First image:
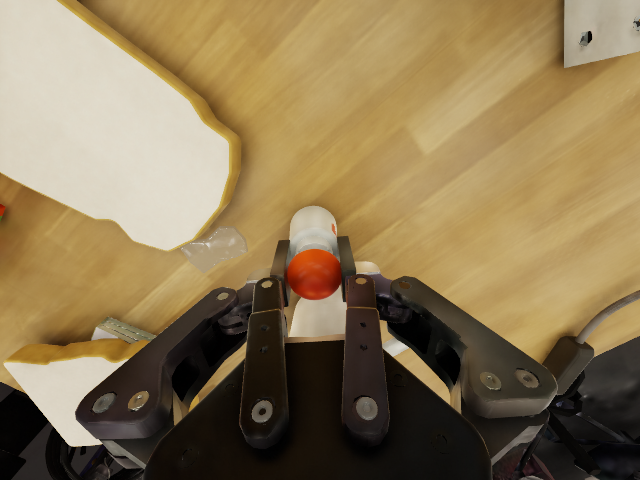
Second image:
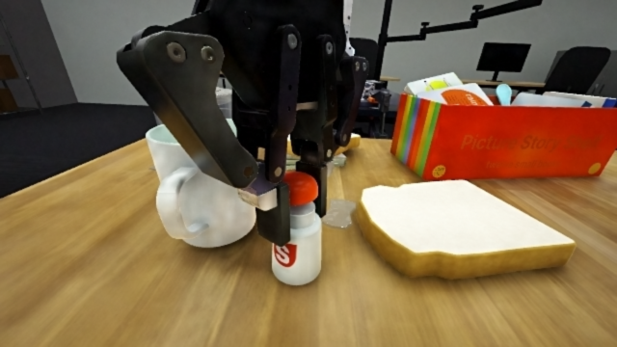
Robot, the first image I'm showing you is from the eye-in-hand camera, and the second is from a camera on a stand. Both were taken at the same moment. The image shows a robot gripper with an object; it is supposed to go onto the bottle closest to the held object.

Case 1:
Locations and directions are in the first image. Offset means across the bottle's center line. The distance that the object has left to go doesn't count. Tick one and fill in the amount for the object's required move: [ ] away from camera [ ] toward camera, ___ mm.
Toward camera, 3.3 mm

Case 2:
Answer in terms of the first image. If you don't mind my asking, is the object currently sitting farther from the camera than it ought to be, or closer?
farther

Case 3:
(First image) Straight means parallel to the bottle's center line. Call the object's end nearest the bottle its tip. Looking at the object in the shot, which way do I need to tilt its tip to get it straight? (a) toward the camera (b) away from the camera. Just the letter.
b

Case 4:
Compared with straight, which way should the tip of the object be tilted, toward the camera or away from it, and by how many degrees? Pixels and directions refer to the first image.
Away from the camera, 2.9°
